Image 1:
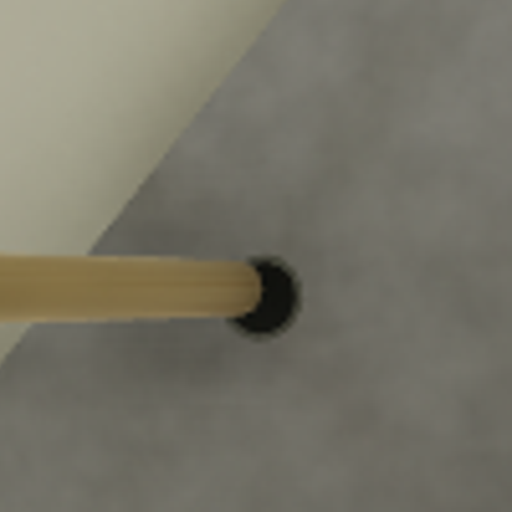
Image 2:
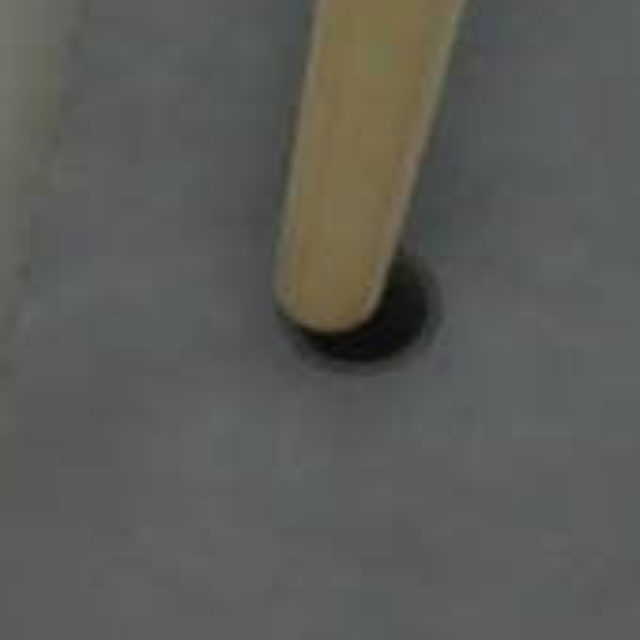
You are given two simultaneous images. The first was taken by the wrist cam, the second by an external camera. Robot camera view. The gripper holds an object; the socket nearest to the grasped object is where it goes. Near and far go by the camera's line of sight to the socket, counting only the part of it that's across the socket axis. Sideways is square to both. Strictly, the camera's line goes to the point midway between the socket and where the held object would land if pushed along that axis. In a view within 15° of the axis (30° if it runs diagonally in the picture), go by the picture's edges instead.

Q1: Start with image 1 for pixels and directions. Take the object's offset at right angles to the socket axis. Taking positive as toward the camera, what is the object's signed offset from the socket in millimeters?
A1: -1.6 mm
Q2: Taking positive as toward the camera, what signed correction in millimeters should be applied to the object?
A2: +1.6 mm
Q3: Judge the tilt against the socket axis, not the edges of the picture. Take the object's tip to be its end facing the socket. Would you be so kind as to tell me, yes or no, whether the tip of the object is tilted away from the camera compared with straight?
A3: Yes
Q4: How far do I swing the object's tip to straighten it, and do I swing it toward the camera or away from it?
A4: 5°, toward the camera
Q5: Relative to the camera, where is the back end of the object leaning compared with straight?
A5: Toward the camera
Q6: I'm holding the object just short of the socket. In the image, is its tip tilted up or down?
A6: Up
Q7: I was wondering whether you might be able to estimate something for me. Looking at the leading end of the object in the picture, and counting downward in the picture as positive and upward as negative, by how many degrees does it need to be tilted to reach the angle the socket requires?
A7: +9°
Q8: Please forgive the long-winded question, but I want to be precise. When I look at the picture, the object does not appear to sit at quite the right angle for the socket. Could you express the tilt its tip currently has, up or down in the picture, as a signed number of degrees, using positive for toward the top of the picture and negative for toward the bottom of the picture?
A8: +9°
